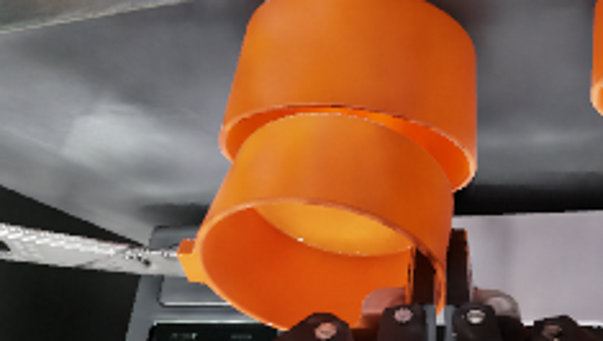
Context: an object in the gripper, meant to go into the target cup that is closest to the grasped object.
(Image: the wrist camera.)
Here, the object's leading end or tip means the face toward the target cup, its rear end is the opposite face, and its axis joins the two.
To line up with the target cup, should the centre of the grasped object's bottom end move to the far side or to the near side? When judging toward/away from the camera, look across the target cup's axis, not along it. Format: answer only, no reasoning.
far side

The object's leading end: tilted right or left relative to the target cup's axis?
right

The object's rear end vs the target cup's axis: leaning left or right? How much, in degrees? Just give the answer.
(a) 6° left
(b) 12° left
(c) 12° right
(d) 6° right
a

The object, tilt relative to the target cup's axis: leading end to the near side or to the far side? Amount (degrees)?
far side, 19°

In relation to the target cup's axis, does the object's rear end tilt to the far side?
no

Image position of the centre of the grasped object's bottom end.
(344, 190)

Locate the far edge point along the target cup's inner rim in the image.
(344, 201)

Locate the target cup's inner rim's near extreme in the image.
(355, 109)

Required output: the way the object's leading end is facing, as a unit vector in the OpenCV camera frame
[0.10, -0.74, 0.67]

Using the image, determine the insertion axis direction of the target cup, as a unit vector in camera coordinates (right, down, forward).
[0.06, -0.92, 0.38]
